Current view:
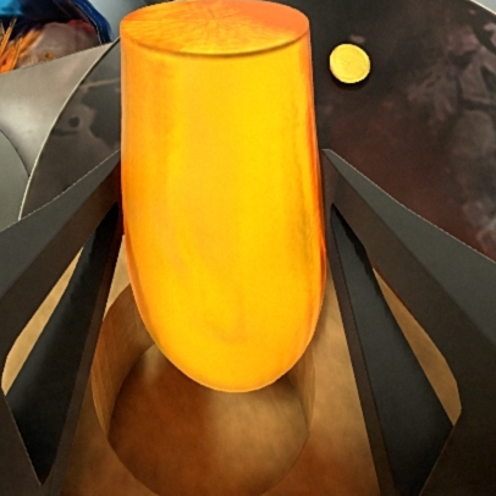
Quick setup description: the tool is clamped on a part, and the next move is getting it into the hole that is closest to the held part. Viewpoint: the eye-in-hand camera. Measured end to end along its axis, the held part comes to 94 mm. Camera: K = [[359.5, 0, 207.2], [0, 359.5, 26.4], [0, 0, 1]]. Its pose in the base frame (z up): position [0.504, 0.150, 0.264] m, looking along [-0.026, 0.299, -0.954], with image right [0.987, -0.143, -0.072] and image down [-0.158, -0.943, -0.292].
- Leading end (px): (226, 302)
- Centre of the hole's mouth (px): (200, 348)
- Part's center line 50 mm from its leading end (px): (219, 171)
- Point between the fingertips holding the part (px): (222, 165)
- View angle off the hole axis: 31.6 deg
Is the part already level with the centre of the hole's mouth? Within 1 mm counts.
Yes
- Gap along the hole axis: 0 mm
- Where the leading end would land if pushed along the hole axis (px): (226, 303)
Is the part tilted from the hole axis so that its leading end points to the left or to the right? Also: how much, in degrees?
Right, 0.4 deg
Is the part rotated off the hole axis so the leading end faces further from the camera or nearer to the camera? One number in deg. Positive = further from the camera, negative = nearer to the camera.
0.7
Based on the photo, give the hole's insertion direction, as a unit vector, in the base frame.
[-0.11, -0.82, -0.56]
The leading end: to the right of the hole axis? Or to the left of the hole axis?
Right
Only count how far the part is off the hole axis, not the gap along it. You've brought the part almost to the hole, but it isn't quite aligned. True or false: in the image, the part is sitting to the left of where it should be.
False
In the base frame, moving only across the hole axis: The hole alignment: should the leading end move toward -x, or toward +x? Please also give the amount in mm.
-x, 8 mm
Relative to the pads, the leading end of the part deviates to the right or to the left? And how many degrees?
Right, 3.1 deg
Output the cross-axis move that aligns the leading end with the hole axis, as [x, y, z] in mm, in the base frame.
[-8.2, -6.0, 10.5]
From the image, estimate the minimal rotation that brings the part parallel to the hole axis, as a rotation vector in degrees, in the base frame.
[-1, 0, 0]
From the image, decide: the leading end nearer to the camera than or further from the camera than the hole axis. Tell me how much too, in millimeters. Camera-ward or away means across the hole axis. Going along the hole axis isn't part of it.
Further, 12 mm
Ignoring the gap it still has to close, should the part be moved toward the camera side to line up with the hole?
Yes
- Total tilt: 0.8 deg
